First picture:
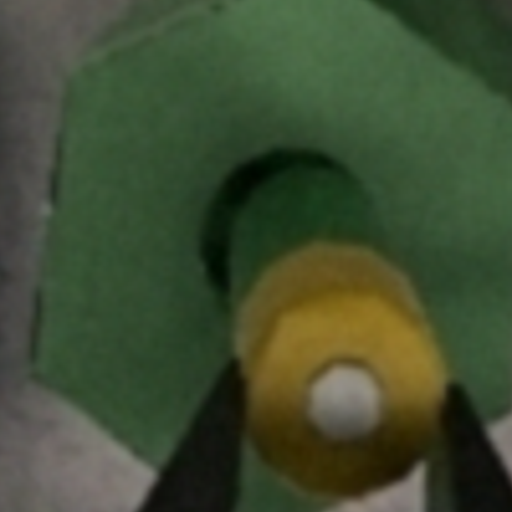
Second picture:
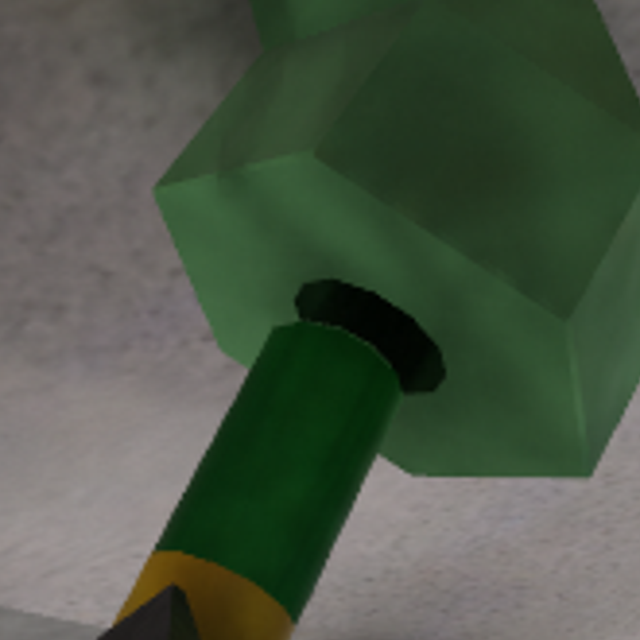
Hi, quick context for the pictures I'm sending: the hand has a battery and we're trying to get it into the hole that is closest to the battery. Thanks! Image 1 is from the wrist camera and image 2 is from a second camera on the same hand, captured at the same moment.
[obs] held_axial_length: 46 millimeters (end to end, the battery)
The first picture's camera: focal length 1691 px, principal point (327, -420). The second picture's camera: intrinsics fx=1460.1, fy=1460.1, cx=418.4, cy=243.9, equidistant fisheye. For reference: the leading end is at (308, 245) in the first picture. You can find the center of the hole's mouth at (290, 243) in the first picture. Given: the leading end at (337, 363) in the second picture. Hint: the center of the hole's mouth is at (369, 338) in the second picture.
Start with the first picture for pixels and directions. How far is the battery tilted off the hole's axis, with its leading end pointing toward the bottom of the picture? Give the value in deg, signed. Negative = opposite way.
-6
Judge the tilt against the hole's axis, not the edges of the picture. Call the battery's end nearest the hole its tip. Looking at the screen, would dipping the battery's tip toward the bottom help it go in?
Yes
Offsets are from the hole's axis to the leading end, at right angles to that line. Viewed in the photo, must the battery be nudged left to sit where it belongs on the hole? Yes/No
Yes
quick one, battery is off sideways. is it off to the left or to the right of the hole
to the right
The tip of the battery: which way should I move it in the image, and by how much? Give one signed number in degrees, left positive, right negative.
3°
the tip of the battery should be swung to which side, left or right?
left
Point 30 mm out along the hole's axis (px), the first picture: (326, 296)
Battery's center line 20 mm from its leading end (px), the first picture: (322, 303)
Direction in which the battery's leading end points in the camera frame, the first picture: [-0.07, 0.12, 0.99]
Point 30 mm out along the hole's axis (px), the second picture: (232, 551)
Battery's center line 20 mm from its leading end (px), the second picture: (263, 509)
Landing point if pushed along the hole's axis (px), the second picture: (358, 330)
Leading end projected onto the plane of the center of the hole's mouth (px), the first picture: (303, 237)
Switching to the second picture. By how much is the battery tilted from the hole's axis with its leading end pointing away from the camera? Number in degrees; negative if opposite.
4
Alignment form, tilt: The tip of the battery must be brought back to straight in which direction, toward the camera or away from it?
The tip must be brought back 4° toward the camera.
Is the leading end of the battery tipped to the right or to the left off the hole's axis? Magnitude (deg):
5 degrees left
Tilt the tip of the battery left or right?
Right
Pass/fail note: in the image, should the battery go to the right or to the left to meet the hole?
To the right
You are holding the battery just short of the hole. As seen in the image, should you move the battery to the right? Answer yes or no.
Yes
